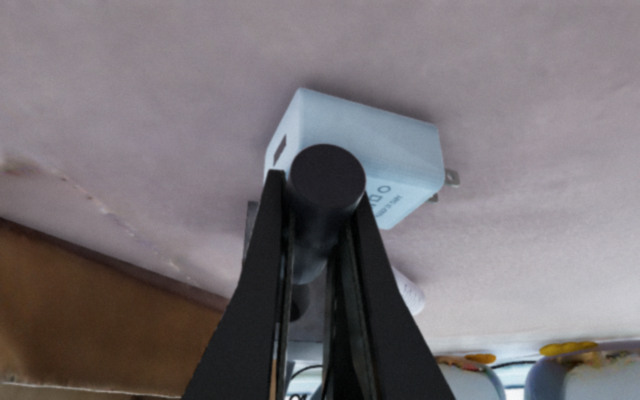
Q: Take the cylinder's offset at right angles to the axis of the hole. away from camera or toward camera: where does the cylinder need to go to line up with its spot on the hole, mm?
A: toward camera, 1.7 mm
